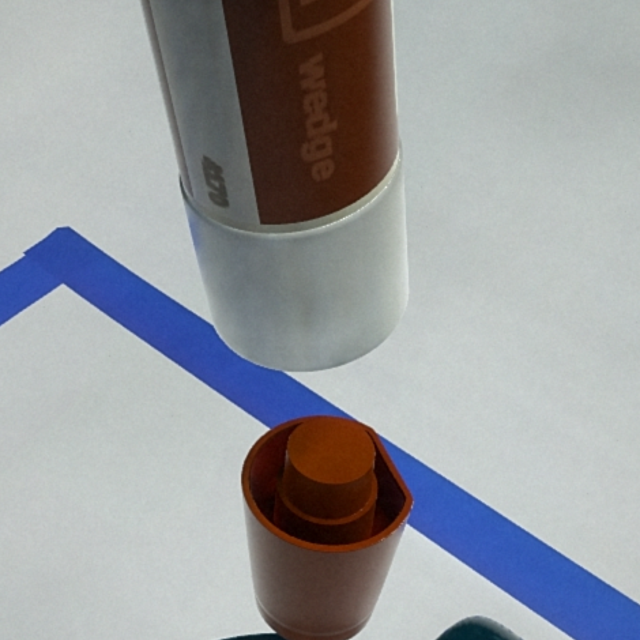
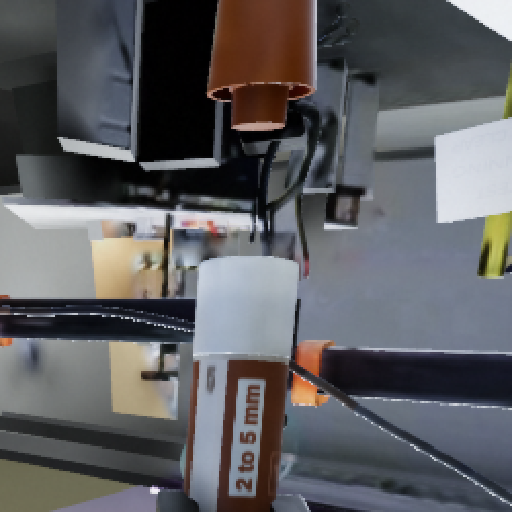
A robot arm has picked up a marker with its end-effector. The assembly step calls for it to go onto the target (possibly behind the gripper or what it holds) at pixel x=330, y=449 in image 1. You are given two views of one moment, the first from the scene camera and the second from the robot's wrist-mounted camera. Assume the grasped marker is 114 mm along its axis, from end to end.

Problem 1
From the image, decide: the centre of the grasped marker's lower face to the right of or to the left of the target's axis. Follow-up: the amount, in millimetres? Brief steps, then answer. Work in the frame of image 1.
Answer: Leading end at x=307, y=297, target at x=330, y=449
Gap along the axis ≈ 23.0 mm
Pushed straight on, it lands at x=294, y=458
Its miss has a component of 35.2 px to the left
Scale that way ≈ 9.65 px/mm
Offset = 35.2 / 9.65 = 3.6 mm
Answer: left, 3.6 mm

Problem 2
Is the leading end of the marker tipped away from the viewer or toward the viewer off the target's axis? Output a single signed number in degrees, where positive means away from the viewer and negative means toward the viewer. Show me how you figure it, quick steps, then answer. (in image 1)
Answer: If it were straight, the marker would be seen about 47° from end-on
It's seen about 43° from end-on
Its tail end leans 47 - 43 = 4° toward the viewer, so its leading end points away from the viewer
Answer: 4

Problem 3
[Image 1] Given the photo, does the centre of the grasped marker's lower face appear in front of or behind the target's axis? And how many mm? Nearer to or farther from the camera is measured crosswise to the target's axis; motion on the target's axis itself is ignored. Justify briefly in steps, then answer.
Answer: Image 1: leading end at x=307, y=297, target at x=330, y=449
Image 2: leading end at x=248, y=265, target at x=258, y=126
Let g be the gap along the axis, d the offset away from image 1's camera, and s the offset to the right in image 1
s ≈ -3.7 mm
In image 1 it looks 13.3 mm out along the axis: 0.64 g + 0.77 d + 0.02 s = 13.3
In image 2 it looks 22.2 mm out along the axis: 0.99 g + 0.06 d + 0.12 s = 22.2
Solving: g = 23.0 mm, d = -1.7 mm
Answer: in front, 1.7 mm

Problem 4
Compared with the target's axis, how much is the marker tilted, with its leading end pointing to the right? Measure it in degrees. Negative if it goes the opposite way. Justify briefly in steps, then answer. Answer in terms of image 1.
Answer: Leading end at x=307, y=297
20 mm back along its center line: x=283, y=122
If it were straight, that would be at x=323, y=109
The difference has a component of 38.0 px to the left
At about 12.96 px/mm, that's 38.0 / 12.96 = 2.9 mm
Its tail end leans asin(2.9 / 20) = 8° that way, so its leading end points to the right
Answer: 8
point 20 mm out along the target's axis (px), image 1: x=346, y=311
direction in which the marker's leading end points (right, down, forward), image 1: [0.20, 0.63, 0.75]
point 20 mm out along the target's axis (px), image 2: x=249, y=248
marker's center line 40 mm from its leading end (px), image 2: x=230, y=486
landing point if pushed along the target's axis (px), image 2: x=258, y=123

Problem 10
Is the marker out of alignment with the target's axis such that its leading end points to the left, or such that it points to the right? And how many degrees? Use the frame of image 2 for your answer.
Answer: right, 1°
